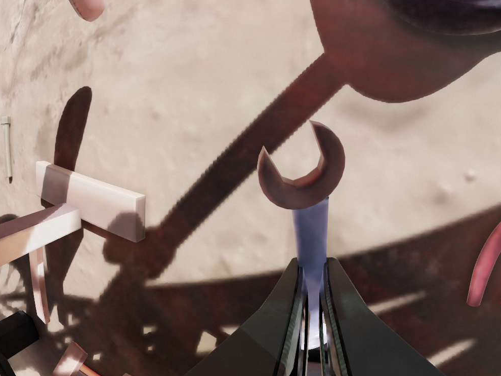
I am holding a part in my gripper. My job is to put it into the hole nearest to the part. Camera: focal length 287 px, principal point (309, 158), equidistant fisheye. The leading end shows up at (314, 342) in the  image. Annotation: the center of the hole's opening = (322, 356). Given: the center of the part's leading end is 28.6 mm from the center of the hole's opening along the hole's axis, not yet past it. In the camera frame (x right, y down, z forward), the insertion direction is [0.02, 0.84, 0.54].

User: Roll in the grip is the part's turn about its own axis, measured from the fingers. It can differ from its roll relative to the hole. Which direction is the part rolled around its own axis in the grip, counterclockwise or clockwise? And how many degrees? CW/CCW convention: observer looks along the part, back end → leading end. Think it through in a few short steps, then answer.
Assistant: Across its leading end, its midline runs from (306, 345) to (322, 339)
Square in the fingers, that would run from (305, 342) to (323, 342)
So it's rolled about 21° counterclockwise
=> Counterclockwise, 21 degrees
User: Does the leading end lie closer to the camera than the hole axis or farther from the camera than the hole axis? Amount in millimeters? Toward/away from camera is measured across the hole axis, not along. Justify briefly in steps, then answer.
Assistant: Leading end at (314, 342), hole at (322, 356)
Gap along the axis ≈ 28.6 mm
Pushed straight in, it lands at (314, 357)
Its miss has a component of 1.1 px closer to the camera
Scale that way ≈ 1.45 px/mm
Offset = 1.1 / 1.45 = 0.8 mm
=> Closer, 0.8 mm
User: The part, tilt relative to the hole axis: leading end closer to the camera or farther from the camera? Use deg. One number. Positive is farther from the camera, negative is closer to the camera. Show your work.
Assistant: If it were straight, the part would be seen about 20° from end-on
It's seen about 20° from end-on
Its back end leans 20 - 20 = 0°
=> 0
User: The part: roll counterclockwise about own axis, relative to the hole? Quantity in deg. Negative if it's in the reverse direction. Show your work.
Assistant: Across its leading end, its midline runs from (306, 345) to (322, 339)
Matched to the hole, that would run from (305, 341) to (323, 343)
So it's rolled about 29° counterclockwise
=> 29
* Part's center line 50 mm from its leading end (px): (312, 300)
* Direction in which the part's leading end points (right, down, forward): [0.03, 0.83, 0.55]
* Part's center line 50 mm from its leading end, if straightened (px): (313, 299)
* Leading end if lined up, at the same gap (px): (322, 341)
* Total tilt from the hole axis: 1 degree
